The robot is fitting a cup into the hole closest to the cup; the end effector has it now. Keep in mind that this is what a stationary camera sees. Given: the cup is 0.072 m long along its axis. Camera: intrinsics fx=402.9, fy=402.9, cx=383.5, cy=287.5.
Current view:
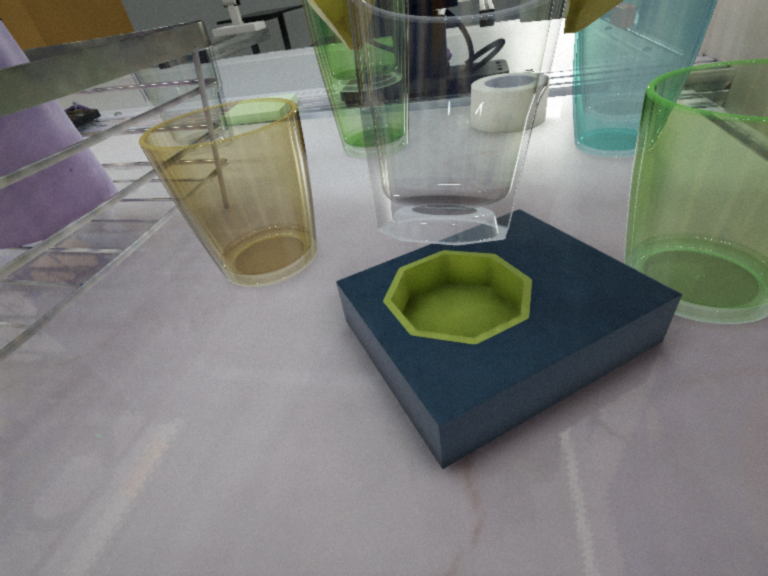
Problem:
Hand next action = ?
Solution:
Swing the cup's upper end 5.0° to the left and 18.8° nearer to the camera, pivoting on its lower end. Move the cup 4 mm to the right and 3 mm nearer to the camera. Then guide it straight in.
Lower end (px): [443, 229]
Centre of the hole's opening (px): [457, 290]
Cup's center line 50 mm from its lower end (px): [450, 72]
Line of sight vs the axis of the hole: 50.9°
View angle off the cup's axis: 78.2°
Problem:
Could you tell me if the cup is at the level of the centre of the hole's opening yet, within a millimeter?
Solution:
No
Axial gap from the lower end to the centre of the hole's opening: 26 mm
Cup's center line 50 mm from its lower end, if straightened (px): [436, 75]
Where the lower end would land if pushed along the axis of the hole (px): [446, 286]
